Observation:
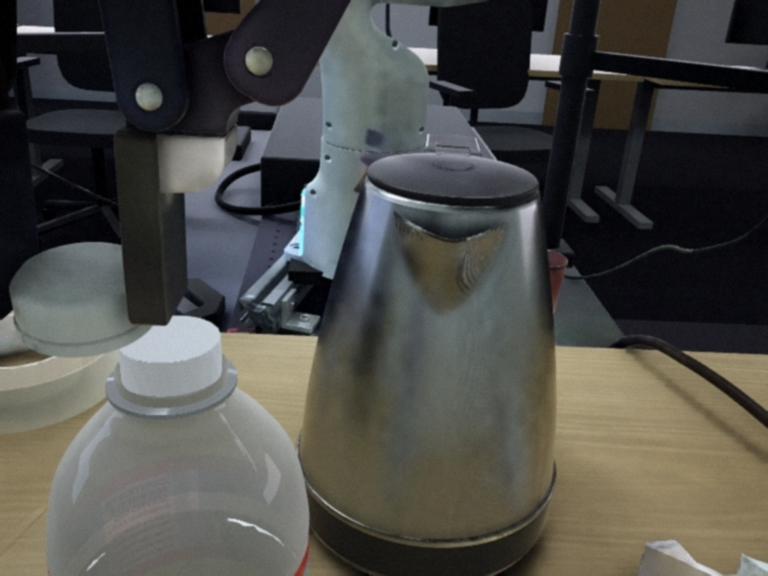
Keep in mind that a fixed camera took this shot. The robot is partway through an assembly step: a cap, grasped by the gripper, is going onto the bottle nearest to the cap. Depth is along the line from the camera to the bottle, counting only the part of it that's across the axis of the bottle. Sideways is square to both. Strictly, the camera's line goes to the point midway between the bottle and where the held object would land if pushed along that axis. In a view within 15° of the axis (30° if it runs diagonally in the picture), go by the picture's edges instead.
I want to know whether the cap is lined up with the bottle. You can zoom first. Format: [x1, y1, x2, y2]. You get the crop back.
[0, 120, 380, 500]
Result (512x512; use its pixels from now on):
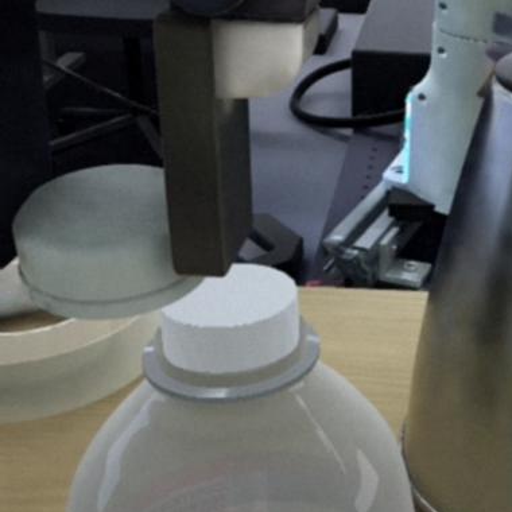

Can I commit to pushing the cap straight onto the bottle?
No. Swing the cap's top 8 deg away from the viewer, pivoting on its leading end. Shift the cap 16 mm to the right. Then slide it straight on.
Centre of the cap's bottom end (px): [120, 266]
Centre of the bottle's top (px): [228, 292]
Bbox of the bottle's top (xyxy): [157, 263, 297, 326]
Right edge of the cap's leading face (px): [213, 254]
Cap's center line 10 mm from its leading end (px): [110, 212]
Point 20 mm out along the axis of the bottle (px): [220, 180]
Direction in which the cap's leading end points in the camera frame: [-0.07, 0.85, 0.53]
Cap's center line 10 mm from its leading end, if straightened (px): [113, 208]
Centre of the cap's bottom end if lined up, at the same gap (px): [225, 256]
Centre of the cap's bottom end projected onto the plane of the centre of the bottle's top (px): [125, 303]
